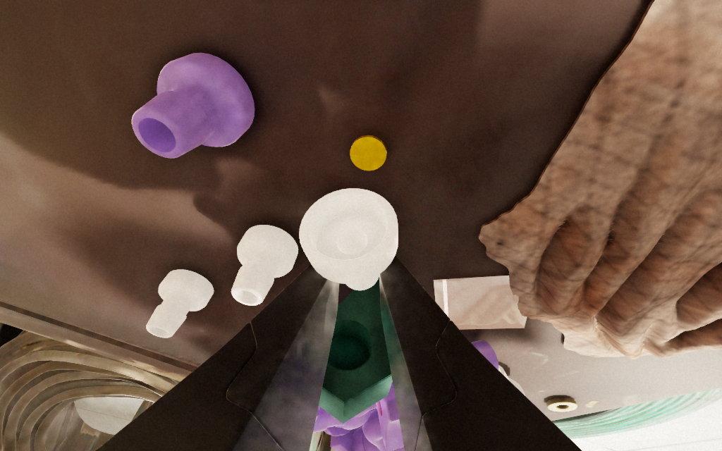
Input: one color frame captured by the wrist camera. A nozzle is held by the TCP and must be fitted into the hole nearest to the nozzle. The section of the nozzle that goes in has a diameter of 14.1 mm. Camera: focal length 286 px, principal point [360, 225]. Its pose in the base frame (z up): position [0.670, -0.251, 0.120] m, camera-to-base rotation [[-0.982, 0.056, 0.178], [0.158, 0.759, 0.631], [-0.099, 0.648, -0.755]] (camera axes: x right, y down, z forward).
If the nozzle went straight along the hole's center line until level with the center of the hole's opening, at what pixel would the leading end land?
[356, 324]

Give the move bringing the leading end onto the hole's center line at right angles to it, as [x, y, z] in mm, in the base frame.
[2.6, -0.6, 8.3]

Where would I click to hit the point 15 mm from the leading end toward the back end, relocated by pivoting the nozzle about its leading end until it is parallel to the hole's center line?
[363, 240]

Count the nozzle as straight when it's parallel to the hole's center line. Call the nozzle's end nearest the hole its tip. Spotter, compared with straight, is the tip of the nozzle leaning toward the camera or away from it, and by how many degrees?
Away from the camera, 15°

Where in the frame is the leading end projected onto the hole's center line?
[349, 293]

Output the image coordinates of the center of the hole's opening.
[347, 343]

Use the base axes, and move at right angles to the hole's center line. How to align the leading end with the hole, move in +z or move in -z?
+z

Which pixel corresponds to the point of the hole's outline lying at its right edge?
[373, 345]

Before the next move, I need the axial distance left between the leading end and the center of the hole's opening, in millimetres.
31

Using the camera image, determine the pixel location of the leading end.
[361, 273]

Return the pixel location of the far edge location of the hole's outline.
[348, 319]

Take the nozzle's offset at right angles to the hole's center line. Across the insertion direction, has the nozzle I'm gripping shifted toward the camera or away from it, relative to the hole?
It has shifted away from the camera.

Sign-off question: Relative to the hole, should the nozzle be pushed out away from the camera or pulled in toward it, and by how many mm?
In toward the camera, 8 mm

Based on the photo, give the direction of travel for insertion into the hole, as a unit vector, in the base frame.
[0.21, 0.98, 0.00]
